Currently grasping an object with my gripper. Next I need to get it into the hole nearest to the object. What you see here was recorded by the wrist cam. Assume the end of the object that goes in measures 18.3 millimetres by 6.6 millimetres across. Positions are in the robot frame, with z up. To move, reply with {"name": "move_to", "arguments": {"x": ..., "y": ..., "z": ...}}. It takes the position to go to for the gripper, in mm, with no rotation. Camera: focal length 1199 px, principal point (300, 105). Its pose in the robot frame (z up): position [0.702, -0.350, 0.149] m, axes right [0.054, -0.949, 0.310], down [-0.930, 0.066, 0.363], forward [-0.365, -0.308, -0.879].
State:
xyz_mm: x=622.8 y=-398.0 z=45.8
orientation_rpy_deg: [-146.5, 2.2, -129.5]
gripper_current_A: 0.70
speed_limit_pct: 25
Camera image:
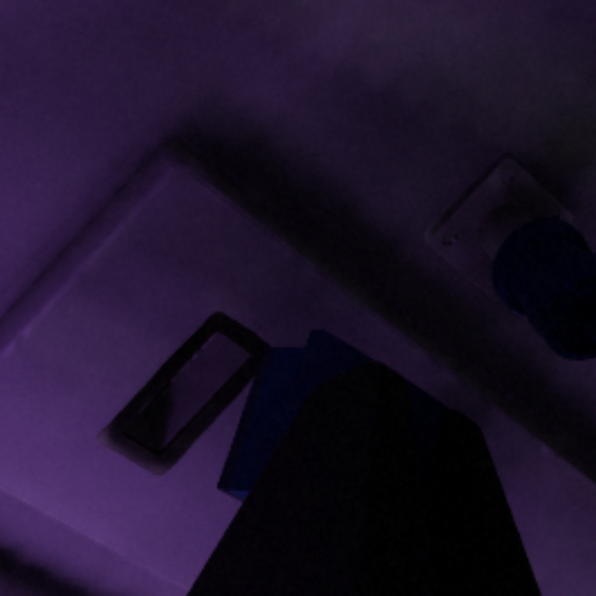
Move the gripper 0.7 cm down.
{"name": "move_to", "arguments": {"x": 622.8, "y": -398.0, "z": 38.8}}
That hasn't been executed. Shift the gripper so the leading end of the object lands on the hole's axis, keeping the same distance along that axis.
{"name": "move_to", "arguments": {"x": 617.7, "y": -392.7, "z": 45.8}}
